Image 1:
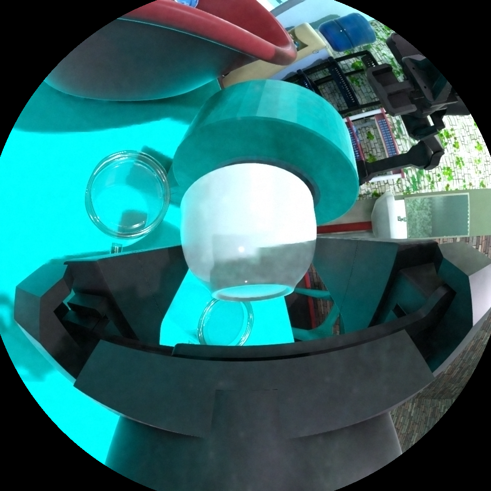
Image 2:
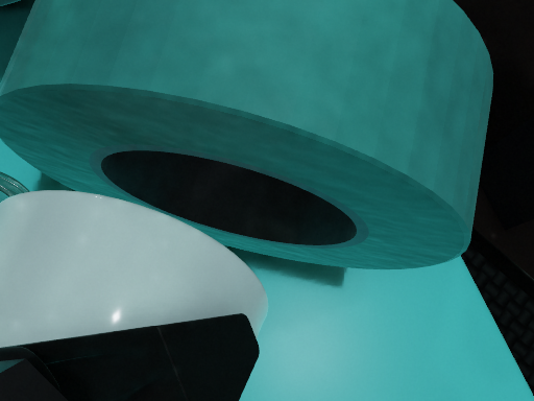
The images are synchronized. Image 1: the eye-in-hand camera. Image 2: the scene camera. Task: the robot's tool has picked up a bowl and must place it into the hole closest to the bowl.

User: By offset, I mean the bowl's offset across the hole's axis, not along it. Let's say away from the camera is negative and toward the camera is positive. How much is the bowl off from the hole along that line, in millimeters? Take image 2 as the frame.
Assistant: +9.1 mm
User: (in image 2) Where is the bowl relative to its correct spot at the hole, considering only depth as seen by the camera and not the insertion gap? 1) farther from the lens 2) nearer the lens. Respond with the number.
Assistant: 2
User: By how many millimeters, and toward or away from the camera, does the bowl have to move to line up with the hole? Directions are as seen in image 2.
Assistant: 9.1 mm away from the camera.
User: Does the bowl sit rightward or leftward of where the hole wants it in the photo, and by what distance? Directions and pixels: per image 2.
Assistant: Leftward, 22.8 mm
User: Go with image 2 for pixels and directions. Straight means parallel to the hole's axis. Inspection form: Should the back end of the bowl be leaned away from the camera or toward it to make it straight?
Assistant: The back end should be leaned 19° away from the camera.
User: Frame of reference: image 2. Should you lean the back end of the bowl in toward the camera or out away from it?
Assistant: away
